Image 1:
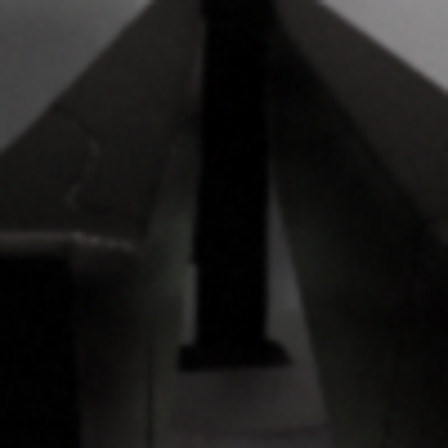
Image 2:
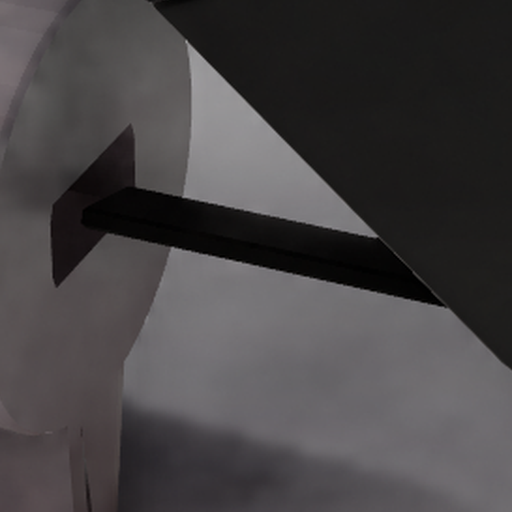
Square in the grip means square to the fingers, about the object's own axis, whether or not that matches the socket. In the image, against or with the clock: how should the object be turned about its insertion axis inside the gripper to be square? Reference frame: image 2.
against the clock
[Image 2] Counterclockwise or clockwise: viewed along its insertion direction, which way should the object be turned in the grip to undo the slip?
It should be turned counterclockwise in the grip.
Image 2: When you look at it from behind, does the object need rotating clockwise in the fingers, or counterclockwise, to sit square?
counterclockwise
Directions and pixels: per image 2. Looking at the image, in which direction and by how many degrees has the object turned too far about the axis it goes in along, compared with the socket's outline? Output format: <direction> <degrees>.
clockwise 18
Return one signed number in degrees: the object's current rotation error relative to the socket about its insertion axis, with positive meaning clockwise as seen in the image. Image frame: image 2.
18
